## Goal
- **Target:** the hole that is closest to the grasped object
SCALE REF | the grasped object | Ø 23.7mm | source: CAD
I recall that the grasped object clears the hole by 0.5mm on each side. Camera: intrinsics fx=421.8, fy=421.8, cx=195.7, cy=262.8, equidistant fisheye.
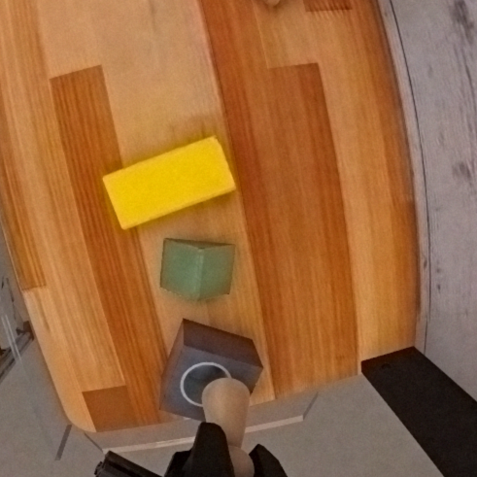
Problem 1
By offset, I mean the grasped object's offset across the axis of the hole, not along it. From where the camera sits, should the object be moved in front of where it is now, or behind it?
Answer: behind
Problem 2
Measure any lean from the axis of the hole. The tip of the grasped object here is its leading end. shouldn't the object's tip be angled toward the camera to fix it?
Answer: no
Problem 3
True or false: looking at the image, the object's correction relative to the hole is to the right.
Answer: False
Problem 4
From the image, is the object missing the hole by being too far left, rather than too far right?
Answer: No
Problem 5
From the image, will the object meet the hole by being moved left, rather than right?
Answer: Yes
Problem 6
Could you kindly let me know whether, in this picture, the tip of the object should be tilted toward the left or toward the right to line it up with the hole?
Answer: The tip should be tilted toward the left.
